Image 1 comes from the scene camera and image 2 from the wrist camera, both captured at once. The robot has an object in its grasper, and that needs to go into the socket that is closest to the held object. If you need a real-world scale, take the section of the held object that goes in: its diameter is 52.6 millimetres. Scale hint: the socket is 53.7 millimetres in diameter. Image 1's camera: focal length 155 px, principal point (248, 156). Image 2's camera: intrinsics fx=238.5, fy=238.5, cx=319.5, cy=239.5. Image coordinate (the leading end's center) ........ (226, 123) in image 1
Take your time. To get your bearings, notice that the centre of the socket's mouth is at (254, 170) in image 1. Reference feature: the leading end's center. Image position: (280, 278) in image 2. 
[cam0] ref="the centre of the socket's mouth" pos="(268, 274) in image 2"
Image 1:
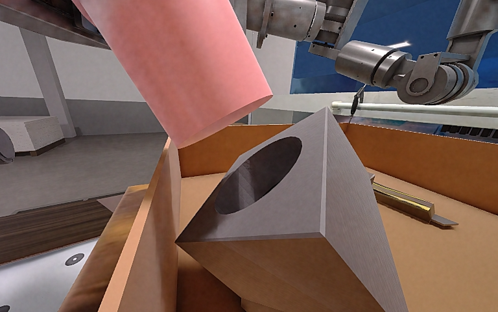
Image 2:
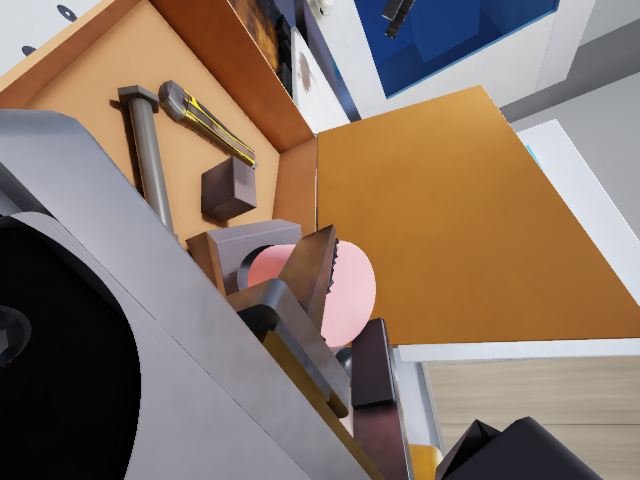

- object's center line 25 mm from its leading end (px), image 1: (199, 75)
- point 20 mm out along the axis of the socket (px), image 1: (229, 140)
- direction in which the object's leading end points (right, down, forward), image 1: [0.48, 0.86, 0.17]
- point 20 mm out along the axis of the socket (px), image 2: (277, 282)
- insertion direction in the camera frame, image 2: [-0.53, -0.19, 0.82]
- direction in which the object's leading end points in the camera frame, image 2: [-0.59, 0.01, 0.81]
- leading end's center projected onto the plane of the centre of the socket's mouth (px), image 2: (268, 268)
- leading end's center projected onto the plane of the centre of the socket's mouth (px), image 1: (259, 162)
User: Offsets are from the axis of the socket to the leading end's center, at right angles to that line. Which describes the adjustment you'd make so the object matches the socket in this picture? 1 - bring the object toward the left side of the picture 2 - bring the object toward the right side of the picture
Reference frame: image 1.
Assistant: 1
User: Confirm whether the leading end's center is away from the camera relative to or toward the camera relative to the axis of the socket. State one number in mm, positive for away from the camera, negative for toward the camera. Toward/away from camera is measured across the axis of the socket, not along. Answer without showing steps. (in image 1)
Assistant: +4.3
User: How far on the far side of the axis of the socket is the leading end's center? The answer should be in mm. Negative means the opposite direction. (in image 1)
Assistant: +4.3
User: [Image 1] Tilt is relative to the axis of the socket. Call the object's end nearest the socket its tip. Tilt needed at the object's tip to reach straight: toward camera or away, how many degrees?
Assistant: Away, 4°
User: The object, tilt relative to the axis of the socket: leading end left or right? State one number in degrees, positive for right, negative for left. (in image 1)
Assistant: -11
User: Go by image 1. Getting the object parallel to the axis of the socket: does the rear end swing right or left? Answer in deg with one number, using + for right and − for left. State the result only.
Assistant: -11
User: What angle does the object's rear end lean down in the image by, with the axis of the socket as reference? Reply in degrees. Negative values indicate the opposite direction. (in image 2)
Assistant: -11
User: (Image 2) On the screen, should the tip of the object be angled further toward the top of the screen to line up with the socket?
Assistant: Yes
